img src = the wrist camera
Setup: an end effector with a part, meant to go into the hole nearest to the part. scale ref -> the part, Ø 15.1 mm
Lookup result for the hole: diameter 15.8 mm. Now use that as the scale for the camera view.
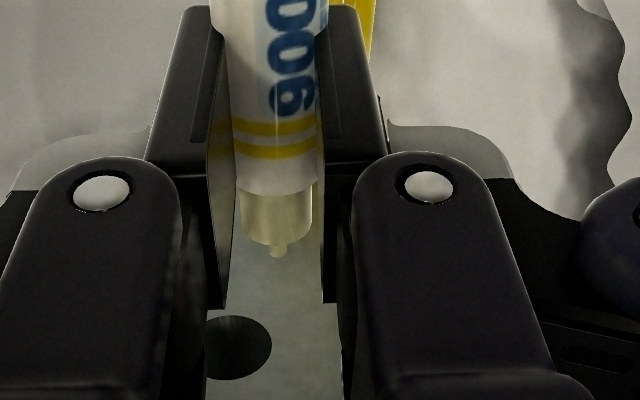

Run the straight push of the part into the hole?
No. Tilt the part's back end 5.3 degrees farther from the camera, pivoting on its leading end. Move the part 9.1 mm left and 2.9 mm closer to the camera. Then push it straight in.
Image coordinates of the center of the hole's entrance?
(228, 345)
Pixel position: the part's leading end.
(277, 255)
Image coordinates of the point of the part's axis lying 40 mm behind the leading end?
(270, 40)
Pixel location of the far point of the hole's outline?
(229, 315)
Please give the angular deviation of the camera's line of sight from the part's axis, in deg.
45.2 degrees
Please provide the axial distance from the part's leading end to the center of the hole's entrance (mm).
18.7 mm
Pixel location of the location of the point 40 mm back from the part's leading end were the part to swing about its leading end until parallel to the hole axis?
(278, 28)
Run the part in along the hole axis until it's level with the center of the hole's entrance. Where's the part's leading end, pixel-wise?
(277, 331)
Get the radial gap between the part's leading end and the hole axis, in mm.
9.5 mm
